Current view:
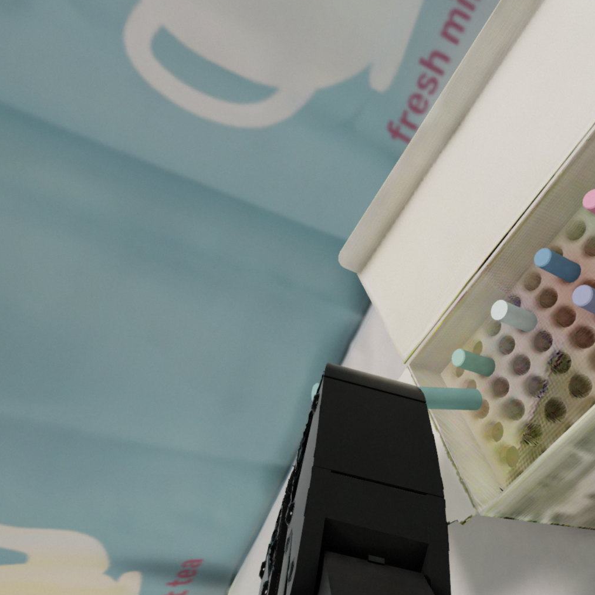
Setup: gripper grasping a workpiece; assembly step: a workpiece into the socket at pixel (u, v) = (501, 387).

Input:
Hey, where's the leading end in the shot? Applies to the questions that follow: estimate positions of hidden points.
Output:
[475, 399]

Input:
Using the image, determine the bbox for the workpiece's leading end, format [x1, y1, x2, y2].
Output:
[468, 388, 482, 410]

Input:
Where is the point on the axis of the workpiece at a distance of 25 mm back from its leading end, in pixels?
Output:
[424, 397]

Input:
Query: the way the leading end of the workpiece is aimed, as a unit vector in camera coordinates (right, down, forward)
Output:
[0.90, 0.12, 0.42]

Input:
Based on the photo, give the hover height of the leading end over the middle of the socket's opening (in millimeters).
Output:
15.2

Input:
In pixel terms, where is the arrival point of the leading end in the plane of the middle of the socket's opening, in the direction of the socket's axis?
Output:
[500, 406]

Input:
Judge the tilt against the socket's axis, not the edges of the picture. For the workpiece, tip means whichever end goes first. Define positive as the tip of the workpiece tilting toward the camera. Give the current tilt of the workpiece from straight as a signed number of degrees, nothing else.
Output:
3.8

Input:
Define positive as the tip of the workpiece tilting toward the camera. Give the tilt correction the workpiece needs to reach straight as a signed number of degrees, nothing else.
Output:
-3.8

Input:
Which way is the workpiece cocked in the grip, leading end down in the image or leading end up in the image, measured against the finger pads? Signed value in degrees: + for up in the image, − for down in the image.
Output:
-0.1

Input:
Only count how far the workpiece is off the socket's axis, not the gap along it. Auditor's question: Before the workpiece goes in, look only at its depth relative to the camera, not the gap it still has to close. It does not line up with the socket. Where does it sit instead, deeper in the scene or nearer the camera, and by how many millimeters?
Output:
Nearer the camera, 2.2 mm

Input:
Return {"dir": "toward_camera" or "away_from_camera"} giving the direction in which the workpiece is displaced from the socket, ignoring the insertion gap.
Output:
{"dir": "toward_camera"}

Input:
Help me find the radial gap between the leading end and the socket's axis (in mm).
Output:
8.2
